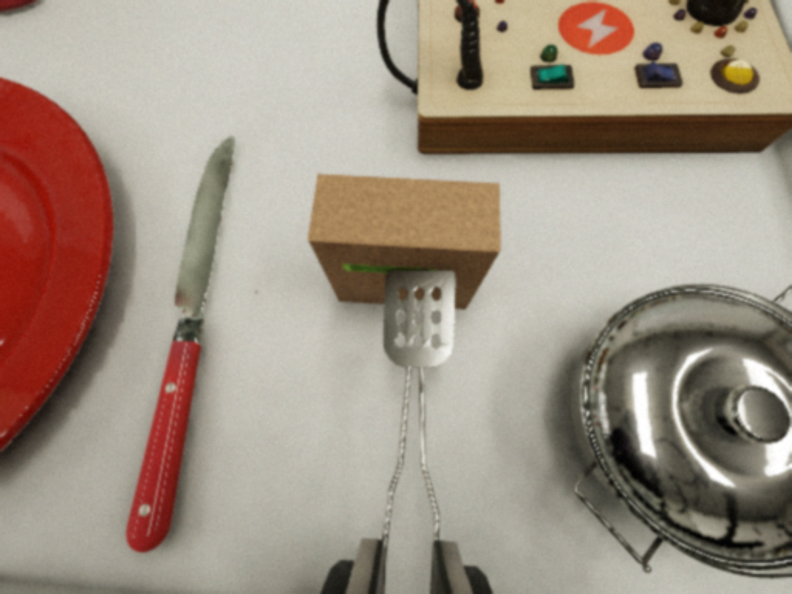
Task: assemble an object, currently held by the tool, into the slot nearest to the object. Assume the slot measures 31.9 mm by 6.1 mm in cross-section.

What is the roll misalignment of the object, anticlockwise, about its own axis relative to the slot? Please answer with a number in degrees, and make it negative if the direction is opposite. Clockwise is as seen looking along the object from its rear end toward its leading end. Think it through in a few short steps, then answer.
Across its leading end, its midline runs from (386, 269) to (455, 270)
Matched to the slot, that would run from (386, 268) to (454, 272)
So it's rolled about 7° anticlockwise
Answer: 7
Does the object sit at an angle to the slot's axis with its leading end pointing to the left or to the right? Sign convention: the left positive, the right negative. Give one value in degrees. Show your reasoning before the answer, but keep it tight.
Leading end at (420, 270)
50 mm back along its center line: (414, 405)
If it were straight, that would be at (413, 405)
The difference has a component of 0.9 px to the right
At about 2.93 px/mm, that's 0.9 / 2.93 = 0.3 mm
Its rear end leans asin(0.3 / 50) = 0° that way
Answer: 0
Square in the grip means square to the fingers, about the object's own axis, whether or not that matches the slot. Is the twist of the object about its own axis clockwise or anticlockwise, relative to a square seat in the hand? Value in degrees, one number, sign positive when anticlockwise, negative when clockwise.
6
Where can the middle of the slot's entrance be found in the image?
(390, 269)
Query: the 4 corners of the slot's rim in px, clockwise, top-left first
(348, 264), (431, 269), (430, 275), (350, 270)
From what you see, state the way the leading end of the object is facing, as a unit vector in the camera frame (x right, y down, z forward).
[0.06, -0.94, 0.32]
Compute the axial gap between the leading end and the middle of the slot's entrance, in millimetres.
0.4
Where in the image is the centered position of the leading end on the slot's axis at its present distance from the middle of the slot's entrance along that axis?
(390, 271)
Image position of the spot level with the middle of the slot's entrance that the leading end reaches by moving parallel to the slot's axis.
(420, 269)
